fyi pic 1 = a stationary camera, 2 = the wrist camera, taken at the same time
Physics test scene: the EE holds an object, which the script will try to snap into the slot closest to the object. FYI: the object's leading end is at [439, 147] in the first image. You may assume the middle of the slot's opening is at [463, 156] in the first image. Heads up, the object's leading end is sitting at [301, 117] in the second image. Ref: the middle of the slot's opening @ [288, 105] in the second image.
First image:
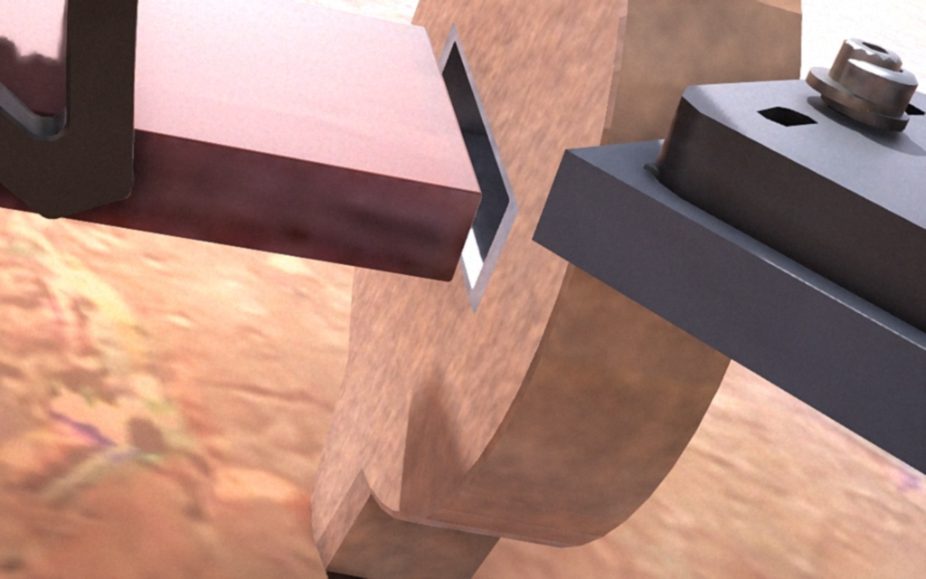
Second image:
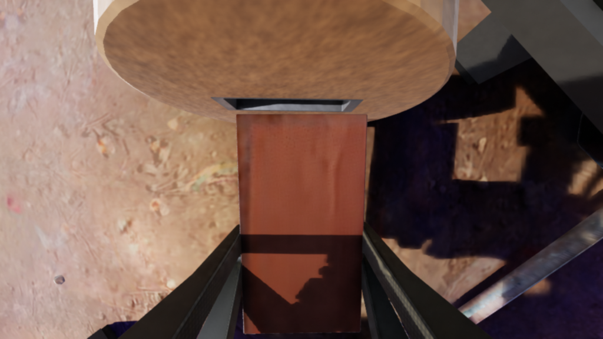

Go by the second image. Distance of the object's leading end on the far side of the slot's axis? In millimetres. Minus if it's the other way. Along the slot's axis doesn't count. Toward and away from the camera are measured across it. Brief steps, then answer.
The second image: leading end at [301, 117], slot at [288, 105]
The first image: leading end at [439, 147], slot at [463, 156]
Let g be the gap along the axis, d the offset away from the second image's camera, and s the offset to the right in the second image
s ≈ 7.0 mm
In the second image it looks 5.6 mm out along the axis: 0.96 g + 0.29 d - 0.01 s = 5.6
In the first image it looks -0.6 mm across the axis (down is positive): 0.88 d + 0.47 s = -0.6
Solving: g = 7.2 mm, d = -4.4 mm
So: -4.4
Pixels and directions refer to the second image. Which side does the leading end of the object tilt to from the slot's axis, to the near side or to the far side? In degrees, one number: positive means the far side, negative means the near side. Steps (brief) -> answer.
Leading end at [301, 117]
50 mm back along its center line: [301, 211]
If it were straight, that would be at [300, 212]
The difference has a component of 1.3 px to the far side
At about 0.54 px/mm, that's 1.3 / 0.54 = 2.4 mm
Its rear end leans asin(2.4 / 50) = 3° that way, so its leading end points to the near side
So: -3
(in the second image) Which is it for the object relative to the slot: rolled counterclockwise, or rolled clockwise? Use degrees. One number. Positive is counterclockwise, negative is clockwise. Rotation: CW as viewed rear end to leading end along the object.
-1
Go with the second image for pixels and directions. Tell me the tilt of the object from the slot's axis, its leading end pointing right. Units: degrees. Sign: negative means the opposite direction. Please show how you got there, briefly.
Leading end at [301, 117]
50 mm back along its center line: [301, 211]
If it were straight, that would be at [300, 212]
The difference has a component of 1.8 px right
At about 1.86 px/mm, that's 1.8 / 1.86 = 1.0 mm
Its rear end leans asin(1.0 / 50) = 1° that way, so its leading end points left
So: -1
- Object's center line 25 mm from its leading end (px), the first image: [304, 121]
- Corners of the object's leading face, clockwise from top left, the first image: [427, 26], [484, 194], [452, 284], [401, 107]
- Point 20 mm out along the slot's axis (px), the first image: [361, 131]
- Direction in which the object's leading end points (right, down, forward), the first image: [0.94, 0.15, 0.30]
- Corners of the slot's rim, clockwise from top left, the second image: [222, 98], [351, 100], [342, 111], [236, 109]
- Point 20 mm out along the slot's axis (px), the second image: [288, 142]
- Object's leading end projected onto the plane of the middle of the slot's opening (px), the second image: [301, 103]
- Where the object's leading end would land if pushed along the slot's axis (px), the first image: [476, 156]
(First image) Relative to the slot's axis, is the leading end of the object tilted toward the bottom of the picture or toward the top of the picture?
Up
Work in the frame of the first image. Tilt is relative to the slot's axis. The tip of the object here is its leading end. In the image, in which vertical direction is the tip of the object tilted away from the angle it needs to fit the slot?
Up
